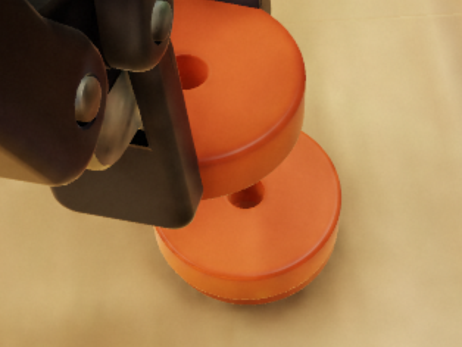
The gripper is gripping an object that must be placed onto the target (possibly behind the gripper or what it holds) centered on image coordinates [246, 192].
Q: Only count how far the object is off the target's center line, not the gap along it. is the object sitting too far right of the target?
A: no
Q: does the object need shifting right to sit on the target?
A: yes
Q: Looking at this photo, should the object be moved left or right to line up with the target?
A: It should be moved right.
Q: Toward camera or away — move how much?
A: 2 mm away from the camera.
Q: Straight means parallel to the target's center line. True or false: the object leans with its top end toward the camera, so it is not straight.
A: False
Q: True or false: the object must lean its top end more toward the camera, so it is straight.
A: True
